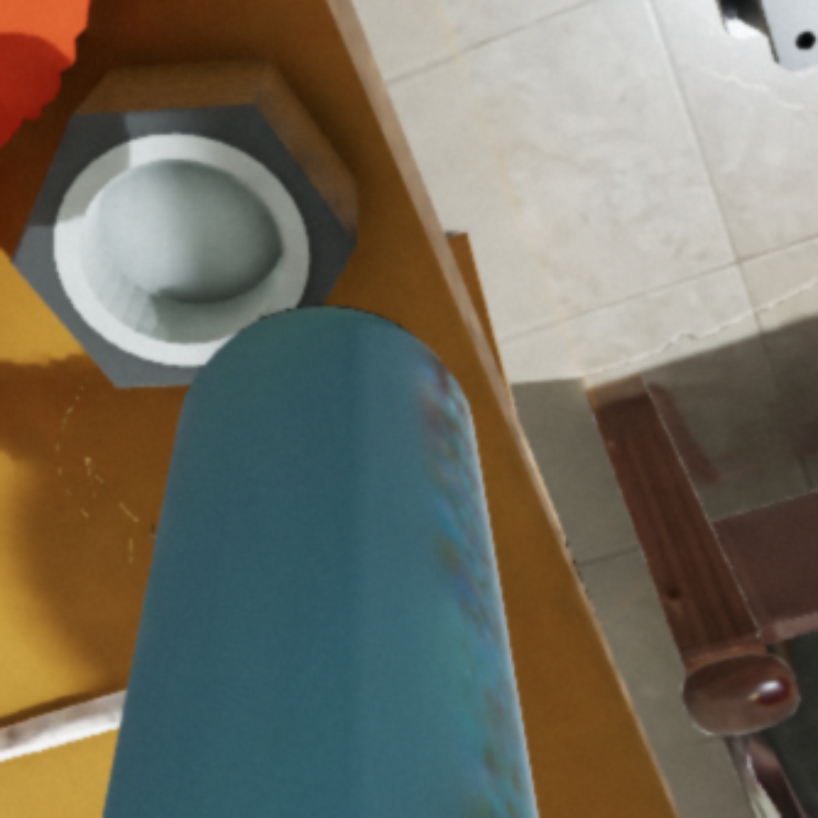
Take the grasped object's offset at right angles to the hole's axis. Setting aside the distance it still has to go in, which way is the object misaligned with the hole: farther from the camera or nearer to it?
Nearer
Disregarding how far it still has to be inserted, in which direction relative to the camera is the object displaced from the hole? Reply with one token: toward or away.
toward
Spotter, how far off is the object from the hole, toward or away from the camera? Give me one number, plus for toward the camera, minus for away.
+20.0 mm
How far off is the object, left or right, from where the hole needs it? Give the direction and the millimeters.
32.0 mm right
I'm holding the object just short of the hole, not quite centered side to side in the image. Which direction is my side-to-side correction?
Leftward.
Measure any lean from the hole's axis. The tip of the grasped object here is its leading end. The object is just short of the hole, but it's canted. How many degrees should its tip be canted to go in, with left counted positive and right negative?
-2°
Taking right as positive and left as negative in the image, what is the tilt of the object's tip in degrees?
-2°
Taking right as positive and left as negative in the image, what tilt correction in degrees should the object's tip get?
2°
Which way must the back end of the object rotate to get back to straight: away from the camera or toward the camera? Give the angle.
Toward the camera, 6°
